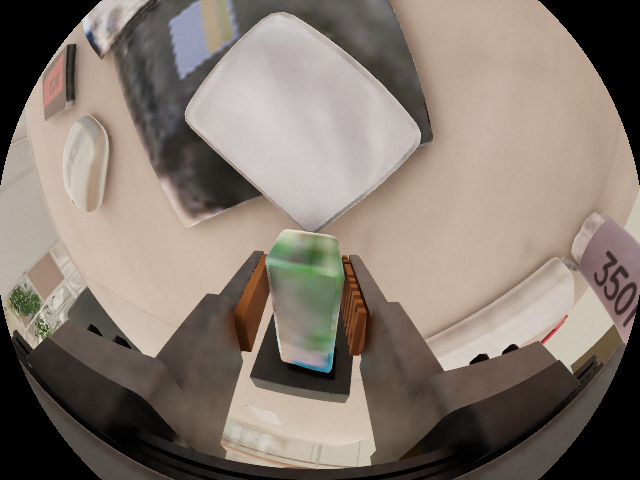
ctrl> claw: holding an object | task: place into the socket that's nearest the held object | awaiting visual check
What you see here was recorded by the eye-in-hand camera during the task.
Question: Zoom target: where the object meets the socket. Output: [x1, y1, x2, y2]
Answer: [200, 190, 390, 380]
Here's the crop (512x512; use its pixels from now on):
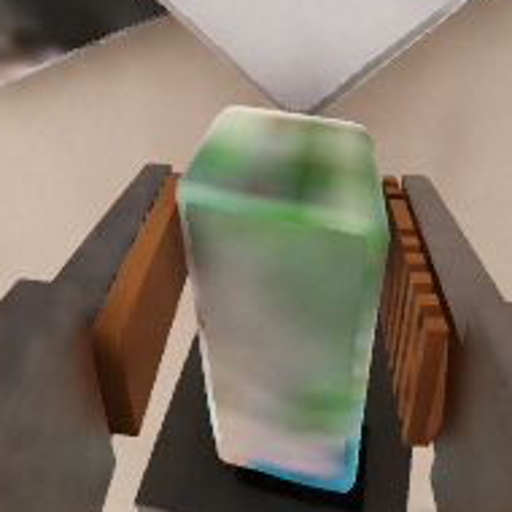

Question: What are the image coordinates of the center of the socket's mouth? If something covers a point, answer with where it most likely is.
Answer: (305,458)

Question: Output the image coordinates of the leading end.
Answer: (292,441)

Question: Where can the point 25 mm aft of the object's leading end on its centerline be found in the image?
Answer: (290,383)

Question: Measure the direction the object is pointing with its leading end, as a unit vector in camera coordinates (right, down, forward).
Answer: [-0.03, 0.83, 0.55]

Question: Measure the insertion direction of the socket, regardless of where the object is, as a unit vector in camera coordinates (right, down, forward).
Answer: [-0.03, 0.82, 0.57]

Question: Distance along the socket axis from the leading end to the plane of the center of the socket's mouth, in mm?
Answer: 11 mm

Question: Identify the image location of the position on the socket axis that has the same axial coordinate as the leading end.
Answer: (306,439)

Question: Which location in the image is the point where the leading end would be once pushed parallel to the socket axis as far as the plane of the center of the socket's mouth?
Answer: (292,460)

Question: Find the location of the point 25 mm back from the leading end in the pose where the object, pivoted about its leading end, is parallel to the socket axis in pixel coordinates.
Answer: (291,386)

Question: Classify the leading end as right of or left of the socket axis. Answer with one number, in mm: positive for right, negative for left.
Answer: -3

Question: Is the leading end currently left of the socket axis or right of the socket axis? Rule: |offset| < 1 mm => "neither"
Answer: left

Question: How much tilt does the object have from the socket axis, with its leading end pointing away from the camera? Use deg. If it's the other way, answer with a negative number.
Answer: -1
